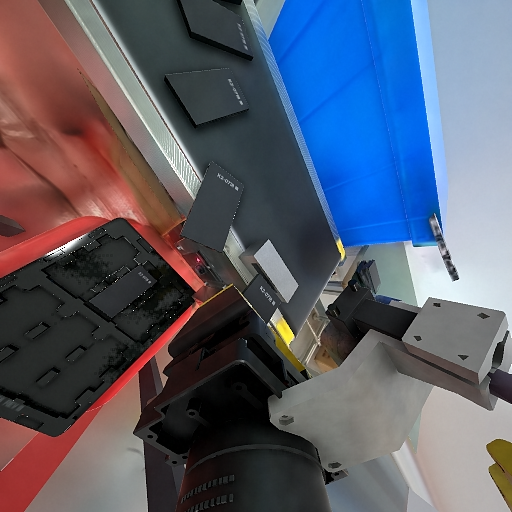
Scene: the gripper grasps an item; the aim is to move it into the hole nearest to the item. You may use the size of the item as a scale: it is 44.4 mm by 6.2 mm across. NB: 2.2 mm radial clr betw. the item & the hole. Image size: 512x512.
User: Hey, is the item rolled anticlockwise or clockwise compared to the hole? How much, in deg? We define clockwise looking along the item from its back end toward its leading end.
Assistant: 6.4° anticlockwise
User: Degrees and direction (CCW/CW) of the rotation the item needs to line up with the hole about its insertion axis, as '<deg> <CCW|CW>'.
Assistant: 6.4 CW
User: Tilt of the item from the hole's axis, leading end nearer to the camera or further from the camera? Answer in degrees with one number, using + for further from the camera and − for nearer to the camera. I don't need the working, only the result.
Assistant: 3.9
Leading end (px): [269, 287]
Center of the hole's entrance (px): [264, 278]
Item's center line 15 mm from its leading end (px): [262, 297]
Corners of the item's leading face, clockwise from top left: [256, 273], [259, 273], [282, 300], [278, 300]
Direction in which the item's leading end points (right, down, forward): [0.56, -0.62, 0.55]
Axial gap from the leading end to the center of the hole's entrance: 5 mm
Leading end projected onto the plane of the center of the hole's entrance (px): [272, 284]
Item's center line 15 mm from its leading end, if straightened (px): [262, 297]
